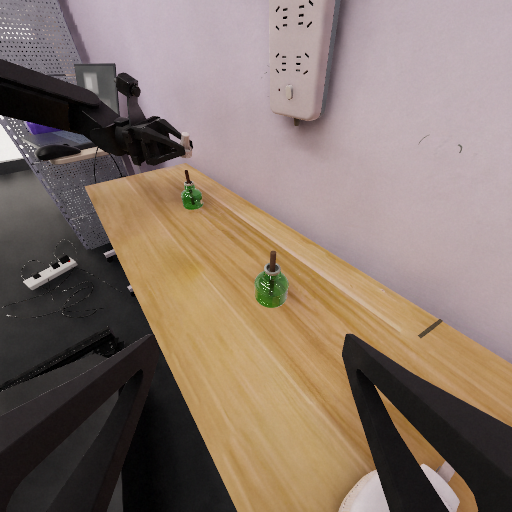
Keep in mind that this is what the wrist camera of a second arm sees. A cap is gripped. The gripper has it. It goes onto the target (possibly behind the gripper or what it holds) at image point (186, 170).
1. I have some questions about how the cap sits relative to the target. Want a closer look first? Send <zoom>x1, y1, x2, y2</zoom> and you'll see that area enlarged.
<zoom>130, 120, 230, 220</zoom>
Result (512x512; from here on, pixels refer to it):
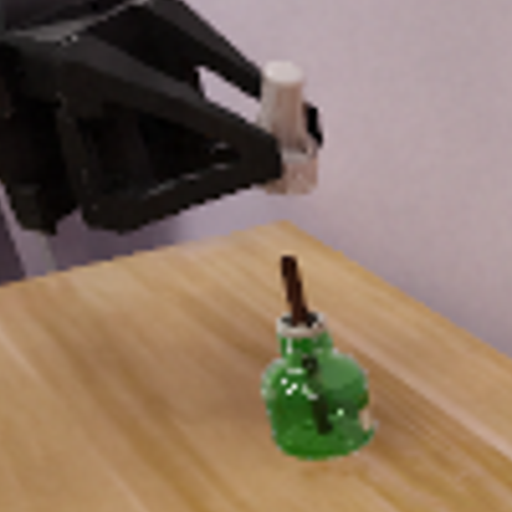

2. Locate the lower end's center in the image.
(279, 174)

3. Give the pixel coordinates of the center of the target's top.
(287, 258)

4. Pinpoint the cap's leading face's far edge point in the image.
(277, 153)

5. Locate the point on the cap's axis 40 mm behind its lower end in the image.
(284, 74)

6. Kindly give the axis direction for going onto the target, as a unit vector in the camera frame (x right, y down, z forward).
[0.01, 0.75, 0.66]

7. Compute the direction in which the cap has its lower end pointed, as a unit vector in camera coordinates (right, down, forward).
[-0.30, 0.57, 0.76]

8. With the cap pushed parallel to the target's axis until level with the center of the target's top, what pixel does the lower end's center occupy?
(296, 253)

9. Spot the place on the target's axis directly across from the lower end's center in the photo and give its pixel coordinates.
(270, 178)

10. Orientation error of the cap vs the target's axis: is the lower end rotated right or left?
left

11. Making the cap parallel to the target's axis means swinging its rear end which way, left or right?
left

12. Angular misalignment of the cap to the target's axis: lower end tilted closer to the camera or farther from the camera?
farther

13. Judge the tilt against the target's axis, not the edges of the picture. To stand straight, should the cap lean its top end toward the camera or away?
away

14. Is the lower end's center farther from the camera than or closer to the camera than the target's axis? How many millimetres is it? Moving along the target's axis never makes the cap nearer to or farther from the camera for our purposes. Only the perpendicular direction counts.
Can't tell exactly from this view: probably between 13.0 mm closer and 12.0 mm farther. I'd look again from closer, or from another side.
